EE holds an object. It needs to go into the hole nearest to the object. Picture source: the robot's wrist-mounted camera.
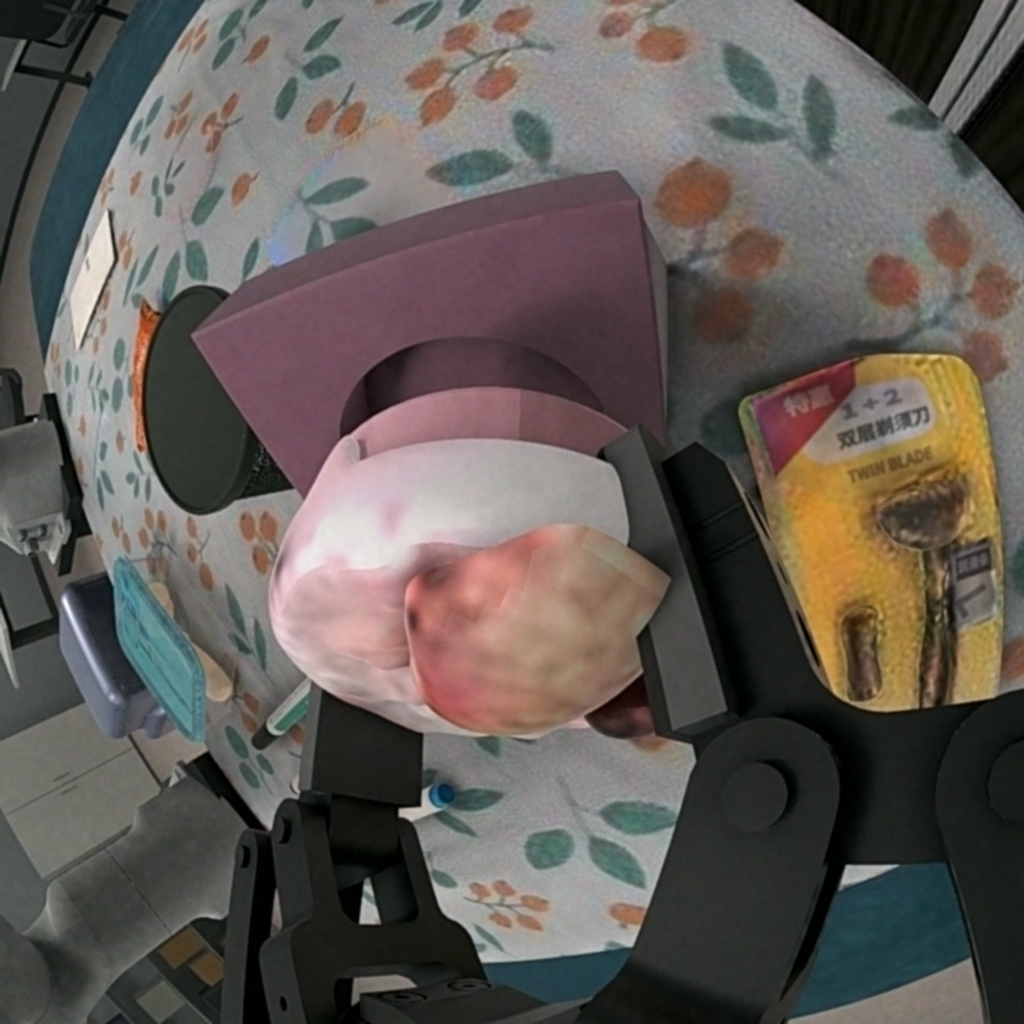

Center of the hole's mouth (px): [474, 459]
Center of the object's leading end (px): [496, 525]
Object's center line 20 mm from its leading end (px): [490, 627]
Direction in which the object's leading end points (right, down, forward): [0.03, -0.76, 0.65]
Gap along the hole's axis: 34.8 mm
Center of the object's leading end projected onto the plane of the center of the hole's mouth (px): [506, 406]
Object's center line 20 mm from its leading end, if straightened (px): [488, 626]

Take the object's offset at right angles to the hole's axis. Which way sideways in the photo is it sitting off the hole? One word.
right

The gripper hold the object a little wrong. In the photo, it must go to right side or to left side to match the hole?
Left side

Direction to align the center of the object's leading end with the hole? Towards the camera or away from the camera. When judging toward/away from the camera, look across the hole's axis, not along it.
Away

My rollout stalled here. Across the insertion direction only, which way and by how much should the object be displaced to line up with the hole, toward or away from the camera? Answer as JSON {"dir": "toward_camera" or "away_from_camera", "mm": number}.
{"dir": "away_from_camera", "mm": 17.1}

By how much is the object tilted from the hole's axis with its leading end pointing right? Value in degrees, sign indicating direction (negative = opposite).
-1

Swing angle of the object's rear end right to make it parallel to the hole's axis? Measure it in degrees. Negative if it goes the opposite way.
-1

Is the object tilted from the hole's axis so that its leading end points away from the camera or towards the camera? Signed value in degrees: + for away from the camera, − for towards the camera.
-1
